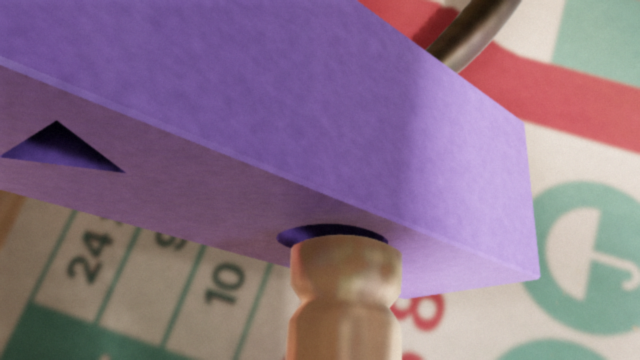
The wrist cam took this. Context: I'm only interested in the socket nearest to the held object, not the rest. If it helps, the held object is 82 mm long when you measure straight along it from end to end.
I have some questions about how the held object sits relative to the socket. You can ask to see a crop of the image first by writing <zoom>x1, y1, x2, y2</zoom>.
<zoom>250, 130, 480, 360</zoom>
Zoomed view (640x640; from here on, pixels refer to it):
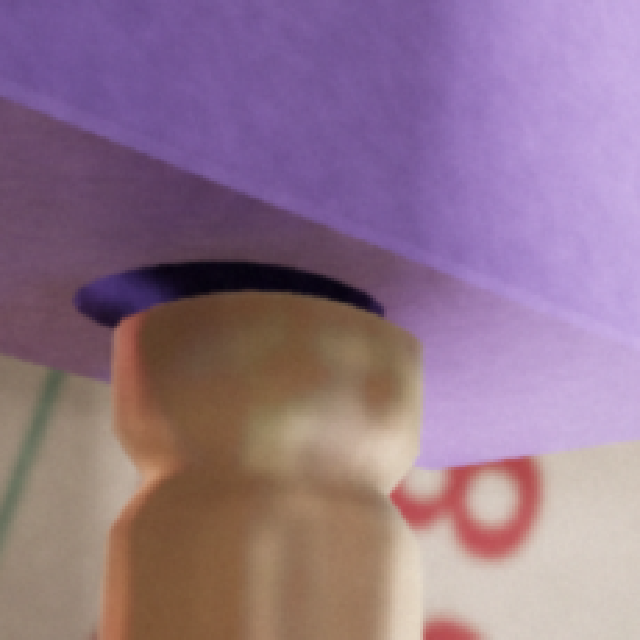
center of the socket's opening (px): x=229, y=309
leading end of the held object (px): x=270, y=332
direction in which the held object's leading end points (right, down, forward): [0.04, -0.93, 0.37]
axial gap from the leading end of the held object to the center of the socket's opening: 1.9 mm
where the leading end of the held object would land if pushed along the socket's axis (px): x=270, y=294
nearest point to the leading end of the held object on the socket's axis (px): x=229, y=347

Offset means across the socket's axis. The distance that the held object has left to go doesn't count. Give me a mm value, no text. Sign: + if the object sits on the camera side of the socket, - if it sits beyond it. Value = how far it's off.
2.7

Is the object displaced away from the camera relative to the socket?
No

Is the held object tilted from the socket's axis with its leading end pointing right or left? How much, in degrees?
right, 1°

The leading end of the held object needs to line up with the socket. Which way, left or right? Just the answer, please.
left

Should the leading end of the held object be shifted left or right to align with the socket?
left
